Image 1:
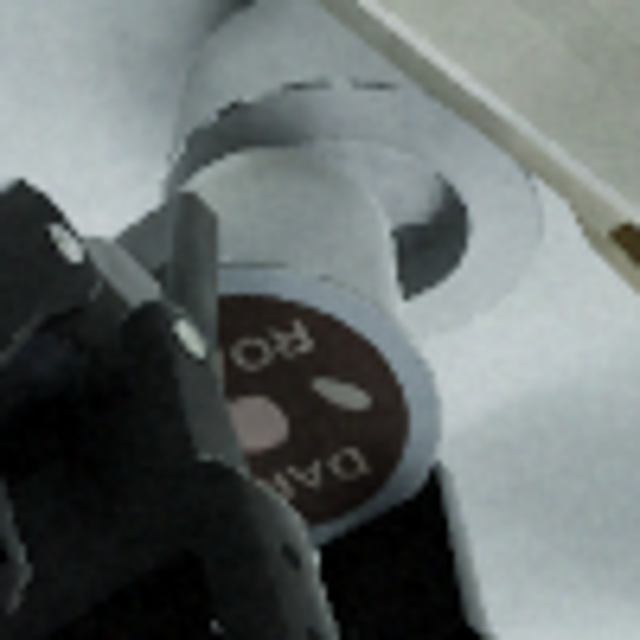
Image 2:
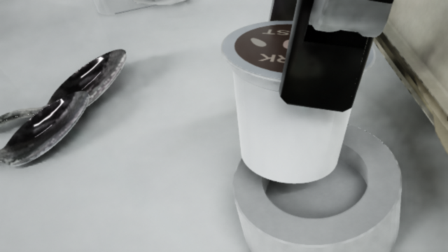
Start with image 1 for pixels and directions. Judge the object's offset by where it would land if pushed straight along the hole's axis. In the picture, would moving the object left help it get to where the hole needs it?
No
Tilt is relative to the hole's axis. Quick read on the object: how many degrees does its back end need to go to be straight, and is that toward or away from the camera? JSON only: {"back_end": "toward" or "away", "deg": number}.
{"back_end": "away", "deg": 15}
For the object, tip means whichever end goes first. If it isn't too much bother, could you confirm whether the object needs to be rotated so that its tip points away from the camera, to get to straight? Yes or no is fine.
No
